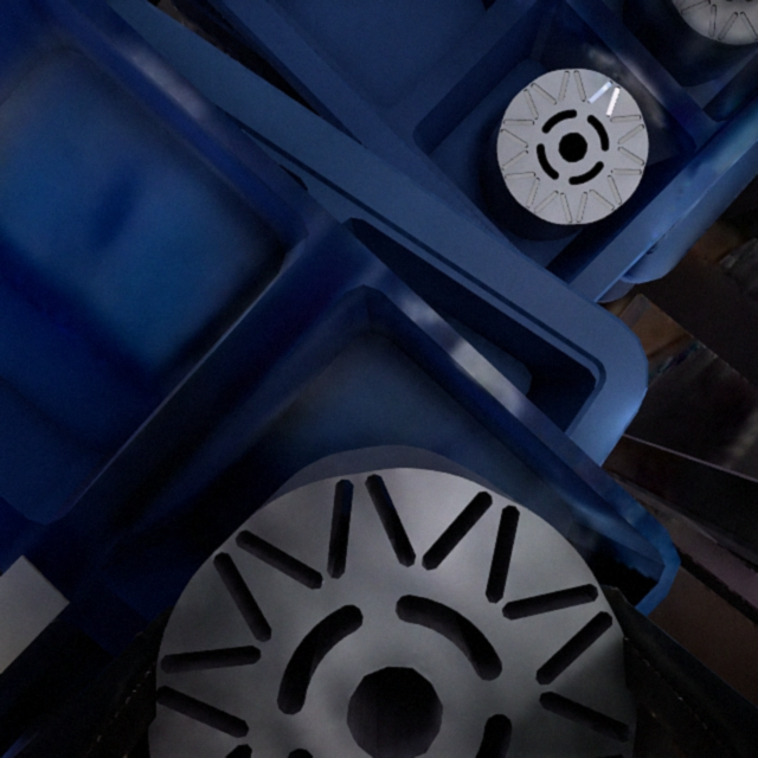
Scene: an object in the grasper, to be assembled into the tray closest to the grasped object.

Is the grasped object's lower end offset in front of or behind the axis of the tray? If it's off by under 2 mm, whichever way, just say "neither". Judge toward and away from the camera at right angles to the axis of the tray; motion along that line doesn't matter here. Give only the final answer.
Behind
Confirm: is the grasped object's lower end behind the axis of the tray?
Yes
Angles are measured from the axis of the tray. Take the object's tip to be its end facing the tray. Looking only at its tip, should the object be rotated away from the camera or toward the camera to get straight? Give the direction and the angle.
Toward the camera, 6°
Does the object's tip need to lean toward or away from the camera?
It needs to lean toward the camera.
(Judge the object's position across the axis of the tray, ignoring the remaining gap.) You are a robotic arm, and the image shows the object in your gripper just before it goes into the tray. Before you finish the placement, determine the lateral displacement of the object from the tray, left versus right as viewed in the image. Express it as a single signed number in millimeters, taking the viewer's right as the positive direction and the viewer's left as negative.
-0.7 mm
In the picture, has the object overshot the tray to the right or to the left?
It has overshot to the left.
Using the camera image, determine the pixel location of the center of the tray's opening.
[386, 568]
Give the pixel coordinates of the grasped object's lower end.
[386, 606]
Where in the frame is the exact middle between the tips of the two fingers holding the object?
[389, 619]
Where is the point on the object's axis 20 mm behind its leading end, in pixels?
[389, 648]
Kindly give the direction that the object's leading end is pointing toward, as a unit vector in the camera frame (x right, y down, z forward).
[-0.02, 0.04, 1.00]
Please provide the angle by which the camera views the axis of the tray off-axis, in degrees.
24
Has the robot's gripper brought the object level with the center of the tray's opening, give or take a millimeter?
No
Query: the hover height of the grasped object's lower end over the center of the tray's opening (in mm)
10.2
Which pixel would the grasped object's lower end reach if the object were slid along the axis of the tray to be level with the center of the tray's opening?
[384, 585]
